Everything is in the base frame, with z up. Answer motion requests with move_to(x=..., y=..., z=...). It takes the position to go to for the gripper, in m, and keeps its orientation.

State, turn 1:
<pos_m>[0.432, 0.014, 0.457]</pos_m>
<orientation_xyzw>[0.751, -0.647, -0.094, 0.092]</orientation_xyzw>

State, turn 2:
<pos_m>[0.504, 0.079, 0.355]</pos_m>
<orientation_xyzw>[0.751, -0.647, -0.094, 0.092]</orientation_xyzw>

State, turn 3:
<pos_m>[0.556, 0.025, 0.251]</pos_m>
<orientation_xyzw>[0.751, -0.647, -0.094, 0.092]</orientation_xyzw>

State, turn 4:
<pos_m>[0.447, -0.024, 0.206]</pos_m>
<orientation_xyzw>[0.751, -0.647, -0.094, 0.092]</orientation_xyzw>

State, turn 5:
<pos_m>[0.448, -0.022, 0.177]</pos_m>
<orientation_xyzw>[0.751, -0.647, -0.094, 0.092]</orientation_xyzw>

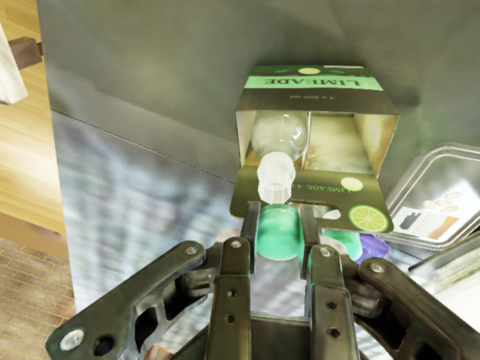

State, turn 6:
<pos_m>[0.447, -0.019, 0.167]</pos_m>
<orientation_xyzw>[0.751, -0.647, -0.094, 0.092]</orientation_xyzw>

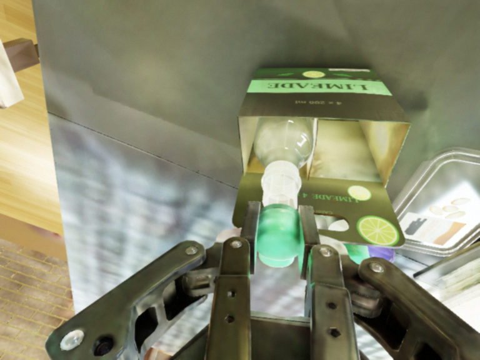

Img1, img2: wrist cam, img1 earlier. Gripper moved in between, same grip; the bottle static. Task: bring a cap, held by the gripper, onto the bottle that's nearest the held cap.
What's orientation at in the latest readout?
[0.751, -0.647, -0.094, 0.092]

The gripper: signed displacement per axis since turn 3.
[-0.109, -0.044, -0.084]
